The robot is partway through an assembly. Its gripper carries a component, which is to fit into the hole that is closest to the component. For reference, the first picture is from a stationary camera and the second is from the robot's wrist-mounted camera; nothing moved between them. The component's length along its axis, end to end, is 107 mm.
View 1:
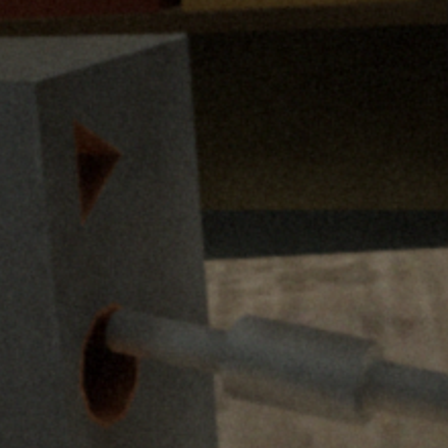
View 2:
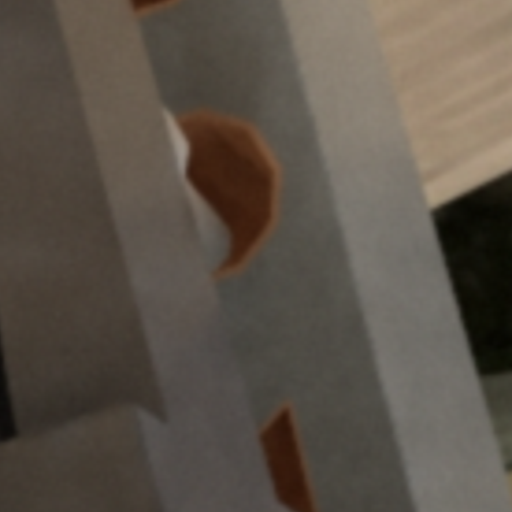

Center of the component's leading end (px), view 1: x=116, y=329
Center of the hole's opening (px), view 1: x=110, y=365
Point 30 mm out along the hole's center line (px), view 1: x=362, y=387
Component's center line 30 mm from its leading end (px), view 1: x=368, y=384
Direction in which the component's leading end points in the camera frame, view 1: [-0.88, -0.15, 0.46]
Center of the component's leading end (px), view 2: x=202, y=245
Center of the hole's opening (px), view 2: x=195, y=197
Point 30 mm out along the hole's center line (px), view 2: x=39, y=70
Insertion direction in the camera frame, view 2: [0.33, 0.37, 0.87]
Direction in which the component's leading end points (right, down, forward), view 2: [0.34, 0.48, 0.81]
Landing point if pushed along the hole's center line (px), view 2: x=206, y=248
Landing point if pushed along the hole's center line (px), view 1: x=107, y=328
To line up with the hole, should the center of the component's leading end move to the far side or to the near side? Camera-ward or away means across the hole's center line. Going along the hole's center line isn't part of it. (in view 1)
Far side
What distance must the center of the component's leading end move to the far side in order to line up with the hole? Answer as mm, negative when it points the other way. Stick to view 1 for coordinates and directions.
1.4
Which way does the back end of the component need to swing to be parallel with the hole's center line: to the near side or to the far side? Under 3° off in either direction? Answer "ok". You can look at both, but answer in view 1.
ok
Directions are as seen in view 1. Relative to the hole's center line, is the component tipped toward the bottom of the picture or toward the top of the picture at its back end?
Down
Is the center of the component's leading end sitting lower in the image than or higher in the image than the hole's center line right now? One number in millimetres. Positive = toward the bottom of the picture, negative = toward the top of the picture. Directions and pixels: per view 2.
4.1
